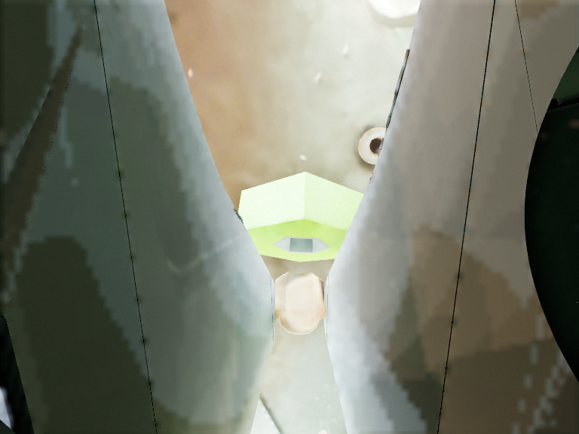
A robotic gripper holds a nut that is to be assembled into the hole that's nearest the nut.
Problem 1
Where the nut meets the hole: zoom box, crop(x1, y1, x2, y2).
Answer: crop(200, 230, 380, 410)
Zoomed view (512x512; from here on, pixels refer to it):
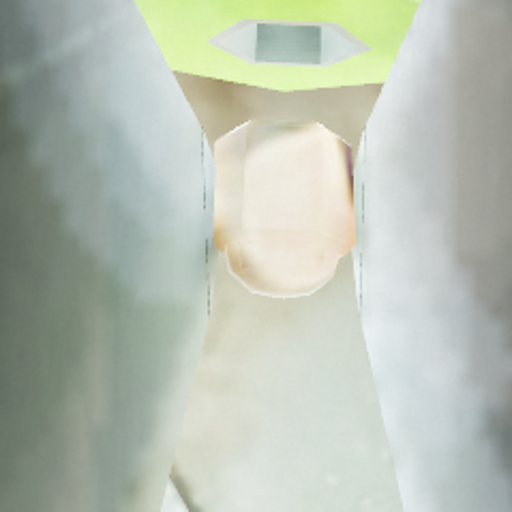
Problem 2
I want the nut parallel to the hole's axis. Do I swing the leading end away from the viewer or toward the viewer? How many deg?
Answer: 7.7° toward
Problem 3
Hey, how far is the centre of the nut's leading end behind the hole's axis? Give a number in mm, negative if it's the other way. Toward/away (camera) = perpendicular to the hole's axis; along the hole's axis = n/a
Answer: -0.2
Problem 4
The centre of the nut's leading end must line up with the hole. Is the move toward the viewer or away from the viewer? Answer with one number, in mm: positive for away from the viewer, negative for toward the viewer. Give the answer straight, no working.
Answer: +0.2
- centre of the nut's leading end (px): [283, 137]
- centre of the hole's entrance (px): [288, 45]
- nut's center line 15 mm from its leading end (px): [281, 250]
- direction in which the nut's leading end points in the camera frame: [0.04, -0.85, 0.53]
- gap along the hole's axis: 13.7 mm
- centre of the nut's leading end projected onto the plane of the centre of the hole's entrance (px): [286, 44]
